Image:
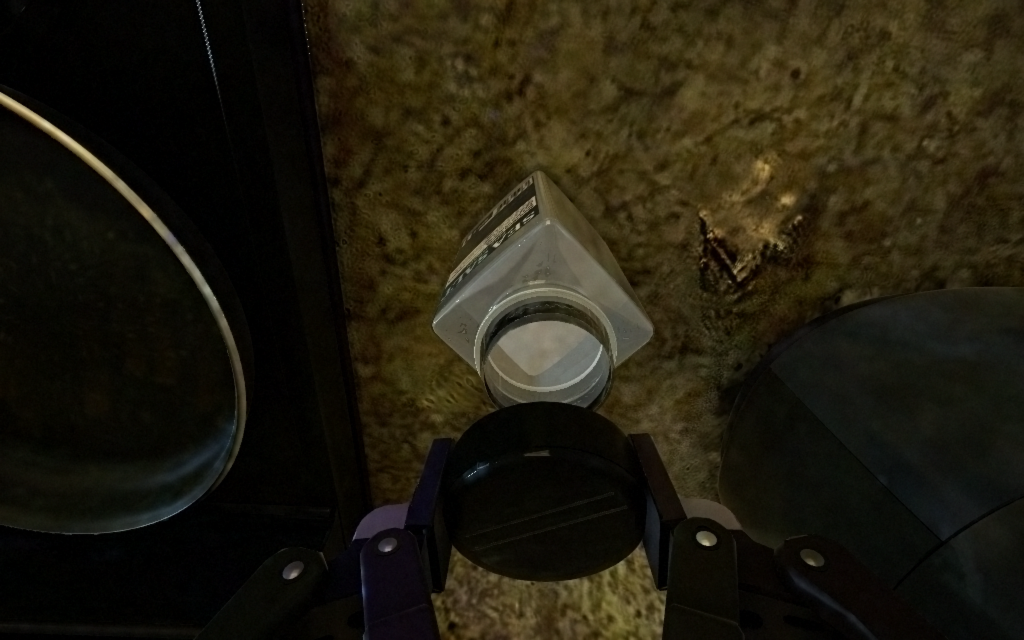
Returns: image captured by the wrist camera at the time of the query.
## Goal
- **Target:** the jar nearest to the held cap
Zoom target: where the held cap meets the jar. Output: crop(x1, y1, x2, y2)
crop(370, 230, 780, 640)
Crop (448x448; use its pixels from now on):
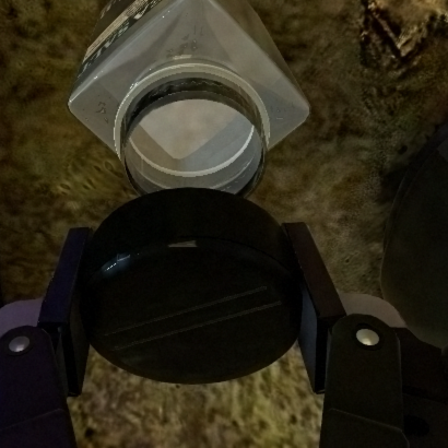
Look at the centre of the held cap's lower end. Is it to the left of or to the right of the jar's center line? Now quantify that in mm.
left, 3.9 mm
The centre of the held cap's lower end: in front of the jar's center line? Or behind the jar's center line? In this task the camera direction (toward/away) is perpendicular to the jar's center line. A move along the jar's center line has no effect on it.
behind
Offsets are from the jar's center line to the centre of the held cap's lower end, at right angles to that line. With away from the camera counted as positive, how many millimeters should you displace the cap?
-8.6 mm
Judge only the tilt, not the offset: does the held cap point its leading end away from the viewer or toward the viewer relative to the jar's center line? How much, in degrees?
toward, 5 deg
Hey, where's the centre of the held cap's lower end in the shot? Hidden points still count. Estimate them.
(188, 260)
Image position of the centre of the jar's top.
(193, 161)
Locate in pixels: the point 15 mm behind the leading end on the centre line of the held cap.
(190, 309)
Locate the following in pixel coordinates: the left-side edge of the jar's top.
(120, 166)
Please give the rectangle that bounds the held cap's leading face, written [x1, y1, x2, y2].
[88, 185, 289, 321]
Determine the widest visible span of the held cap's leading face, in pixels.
201 px
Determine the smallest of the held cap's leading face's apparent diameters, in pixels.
135 px
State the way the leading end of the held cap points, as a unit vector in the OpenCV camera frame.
[0.02, -0.53, 0.85]
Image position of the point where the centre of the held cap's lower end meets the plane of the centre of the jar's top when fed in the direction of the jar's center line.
(183, 183)
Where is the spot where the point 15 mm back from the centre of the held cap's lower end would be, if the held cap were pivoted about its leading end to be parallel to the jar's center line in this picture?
(191, 305)
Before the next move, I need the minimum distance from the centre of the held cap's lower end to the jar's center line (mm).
9.5 mm
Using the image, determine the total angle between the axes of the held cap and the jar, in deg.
6 deg
